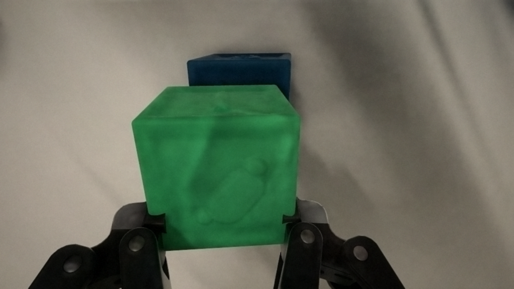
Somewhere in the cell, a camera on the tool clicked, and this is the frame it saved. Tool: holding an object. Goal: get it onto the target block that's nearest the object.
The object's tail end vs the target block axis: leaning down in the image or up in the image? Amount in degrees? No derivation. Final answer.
1° down
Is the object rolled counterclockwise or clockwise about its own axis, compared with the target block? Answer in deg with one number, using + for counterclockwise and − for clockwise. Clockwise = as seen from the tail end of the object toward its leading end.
-1
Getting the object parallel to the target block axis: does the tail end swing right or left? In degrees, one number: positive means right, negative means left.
-12
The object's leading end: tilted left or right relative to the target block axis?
left
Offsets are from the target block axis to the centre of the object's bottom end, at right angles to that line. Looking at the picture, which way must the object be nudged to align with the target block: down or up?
Up
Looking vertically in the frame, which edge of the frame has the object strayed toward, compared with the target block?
The bottom edge
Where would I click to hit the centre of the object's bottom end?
(225, 135)
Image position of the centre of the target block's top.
(238, 111)
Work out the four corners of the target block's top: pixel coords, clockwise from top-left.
(185, 60), (290, 59), (287, 158), (195, 155)
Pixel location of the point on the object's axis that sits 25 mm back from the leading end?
(223, 156)
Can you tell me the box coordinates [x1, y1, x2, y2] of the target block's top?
[185, 59, 290, 158]
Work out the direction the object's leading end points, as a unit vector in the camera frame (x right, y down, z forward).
[-0.08, -0.40, 0.91]
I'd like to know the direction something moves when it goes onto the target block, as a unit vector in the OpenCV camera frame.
[0.12, -0.37, 0.92]
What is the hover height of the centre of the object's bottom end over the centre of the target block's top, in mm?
11
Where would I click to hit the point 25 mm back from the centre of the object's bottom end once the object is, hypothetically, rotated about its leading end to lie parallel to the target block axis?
(212, 155)
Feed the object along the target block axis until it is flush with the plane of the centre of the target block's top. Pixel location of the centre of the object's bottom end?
(229, 128)
